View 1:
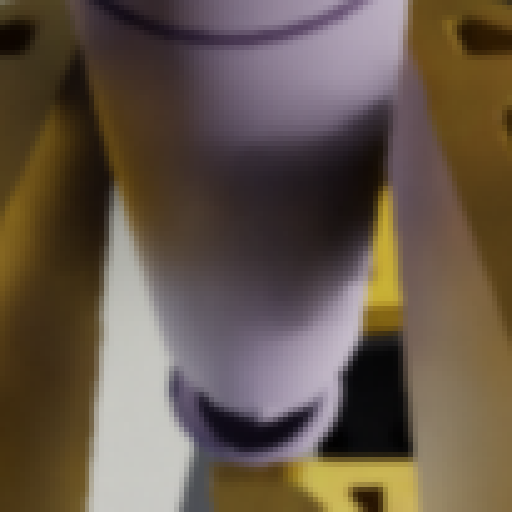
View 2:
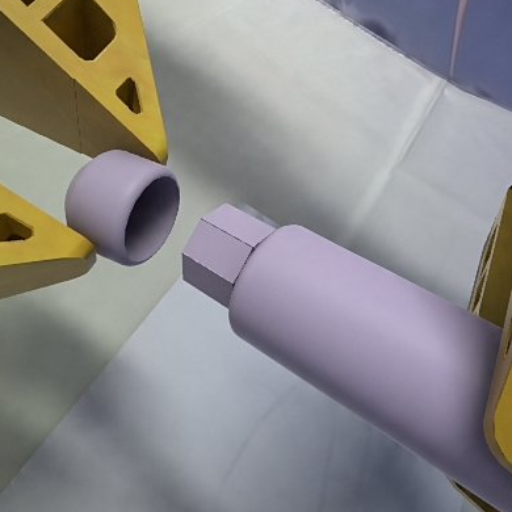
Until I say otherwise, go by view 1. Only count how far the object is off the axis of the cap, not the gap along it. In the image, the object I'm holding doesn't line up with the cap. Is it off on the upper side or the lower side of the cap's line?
upper
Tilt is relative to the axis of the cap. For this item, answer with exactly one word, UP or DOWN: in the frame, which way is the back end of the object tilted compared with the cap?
UP
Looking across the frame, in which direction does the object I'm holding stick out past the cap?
To the right.
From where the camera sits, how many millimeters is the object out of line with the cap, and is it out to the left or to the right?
4.3 mm, to the right
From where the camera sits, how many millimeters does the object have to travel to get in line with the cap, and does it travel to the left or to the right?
4.3 mm, to the left
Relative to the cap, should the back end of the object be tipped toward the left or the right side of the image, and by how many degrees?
Toward the left side, 7.6 degrees
